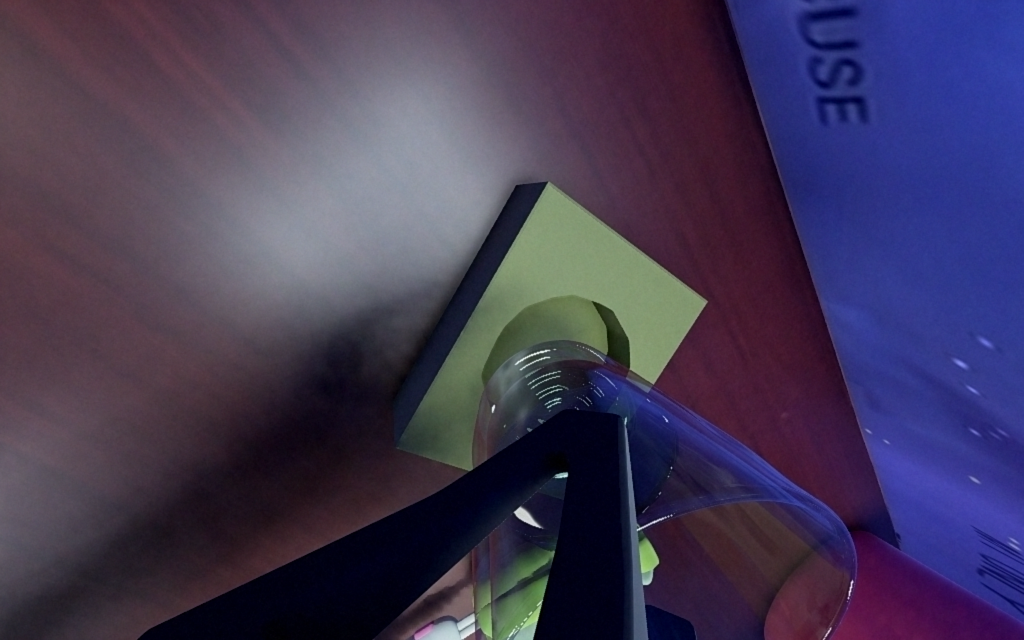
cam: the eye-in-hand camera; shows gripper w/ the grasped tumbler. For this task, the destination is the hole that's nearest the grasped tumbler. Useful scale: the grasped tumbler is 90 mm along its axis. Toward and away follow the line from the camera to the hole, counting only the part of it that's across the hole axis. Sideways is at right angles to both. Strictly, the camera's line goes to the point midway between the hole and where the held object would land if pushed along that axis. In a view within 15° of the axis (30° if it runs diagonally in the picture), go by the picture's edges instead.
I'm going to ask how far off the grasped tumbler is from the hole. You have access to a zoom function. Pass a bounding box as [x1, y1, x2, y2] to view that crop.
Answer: [300, 50, 890, 640]
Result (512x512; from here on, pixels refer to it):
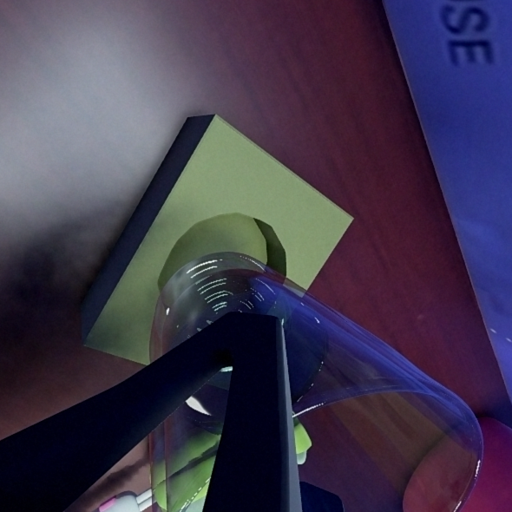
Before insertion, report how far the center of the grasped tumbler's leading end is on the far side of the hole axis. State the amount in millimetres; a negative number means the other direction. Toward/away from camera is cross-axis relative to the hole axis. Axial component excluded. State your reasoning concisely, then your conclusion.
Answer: Leading end at (217, 308), hole at (226, 279)
Gap along the axis ≈ 6.6 mm
Pushed straight in, it lands at (212, 302)
Its miss has a component of 8.0 px farther from the camera
Scale that way ≈ 1.65 px/mm
Offset = 8.0 / 1.65 = 4.8 mm
=> +4.8
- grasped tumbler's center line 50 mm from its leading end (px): (260, 389)
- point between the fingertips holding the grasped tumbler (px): (293, 417)
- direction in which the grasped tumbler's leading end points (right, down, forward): [-0.20, -0.34, 0.92]
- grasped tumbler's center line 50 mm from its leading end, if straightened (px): (275, 381)
